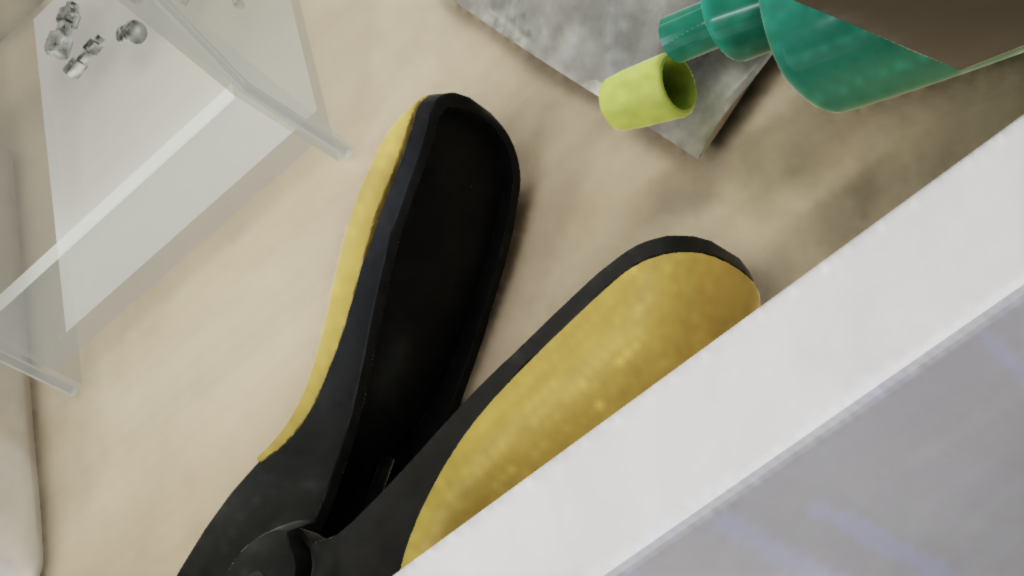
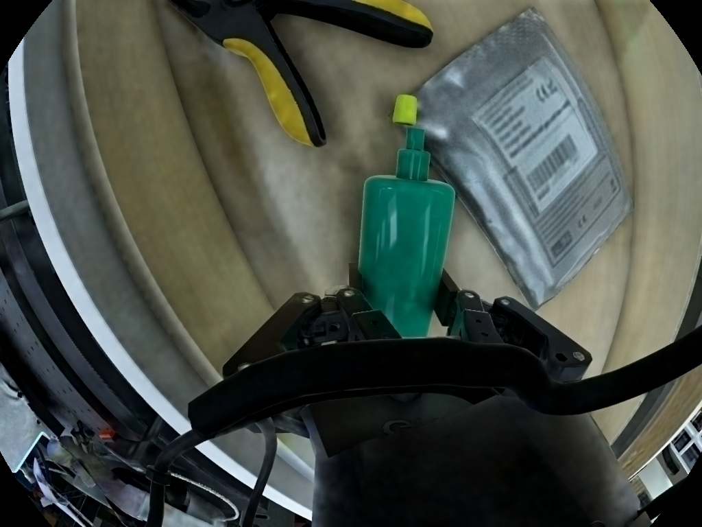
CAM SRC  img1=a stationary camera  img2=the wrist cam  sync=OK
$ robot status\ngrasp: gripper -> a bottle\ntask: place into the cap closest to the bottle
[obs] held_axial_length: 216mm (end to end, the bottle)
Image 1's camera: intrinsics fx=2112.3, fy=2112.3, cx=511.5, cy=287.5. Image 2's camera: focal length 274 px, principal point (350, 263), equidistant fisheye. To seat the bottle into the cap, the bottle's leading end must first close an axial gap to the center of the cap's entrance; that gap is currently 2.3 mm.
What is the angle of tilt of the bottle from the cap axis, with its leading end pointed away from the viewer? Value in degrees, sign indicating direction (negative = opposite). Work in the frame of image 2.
0.0
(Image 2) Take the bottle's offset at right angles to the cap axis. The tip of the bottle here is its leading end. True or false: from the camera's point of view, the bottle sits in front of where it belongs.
True
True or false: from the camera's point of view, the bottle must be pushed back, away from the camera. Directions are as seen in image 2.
True
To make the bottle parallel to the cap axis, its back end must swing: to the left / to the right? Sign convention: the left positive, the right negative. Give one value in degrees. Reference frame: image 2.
3.6
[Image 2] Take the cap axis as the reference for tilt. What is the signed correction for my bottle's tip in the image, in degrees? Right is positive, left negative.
3.6°
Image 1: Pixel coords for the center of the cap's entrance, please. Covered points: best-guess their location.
(678, 83)
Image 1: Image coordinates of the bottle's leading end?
(673, 39)
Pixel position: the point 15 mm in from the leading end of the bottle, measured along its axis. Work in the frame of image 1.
(743, 10)
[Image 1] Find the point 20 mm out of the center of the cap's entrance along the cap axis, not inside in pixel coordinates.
(773, 53)
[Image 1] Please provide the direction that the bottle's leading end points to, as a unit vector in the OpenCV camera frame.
[-0.75, 0.26, 0.61]
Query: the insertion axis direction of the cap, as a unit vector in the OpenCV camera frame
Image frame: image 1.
[-0.75, 0.20, 0.63]
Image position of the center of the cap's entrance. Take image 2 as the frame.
(403, 123)
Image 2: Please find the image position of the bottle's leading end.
(415, 129)
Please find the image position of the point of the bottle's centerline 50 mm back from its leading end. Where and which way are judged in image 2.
(406, 225)
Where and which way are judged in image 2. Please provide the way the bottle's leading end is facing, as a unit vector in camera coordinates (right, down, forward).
[0.05, -0.91, -0.40]
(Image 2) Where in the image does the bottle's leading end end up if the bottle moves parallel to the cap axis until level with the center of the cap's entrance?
(416, 124)
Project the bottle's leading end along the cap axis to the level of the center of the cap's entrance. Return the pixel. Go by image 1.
(662, 43)
